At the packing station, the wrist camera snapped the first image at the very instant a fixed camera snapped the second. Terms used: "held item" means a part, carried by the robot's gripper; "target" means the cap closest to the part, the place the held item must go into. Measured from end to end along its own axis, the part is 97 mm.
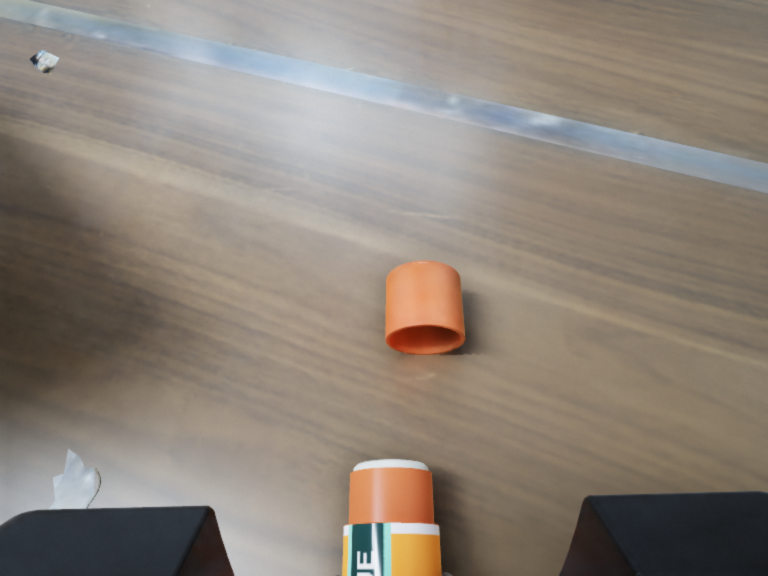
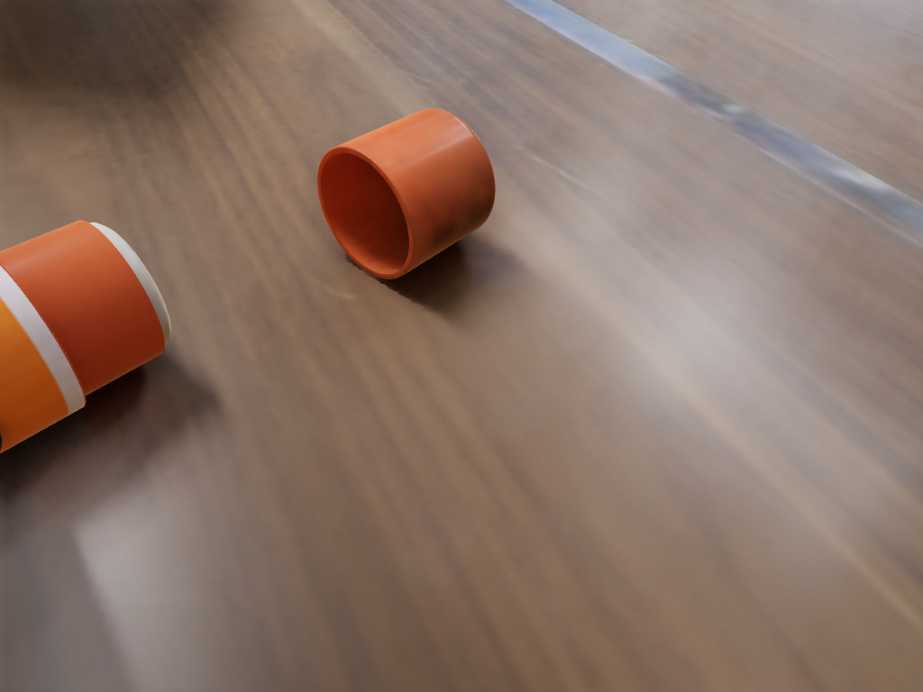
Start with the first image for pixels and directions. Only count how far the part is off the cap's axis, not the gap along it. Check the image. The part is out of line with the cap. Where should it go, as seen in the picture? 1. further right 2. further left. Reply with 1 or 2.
1
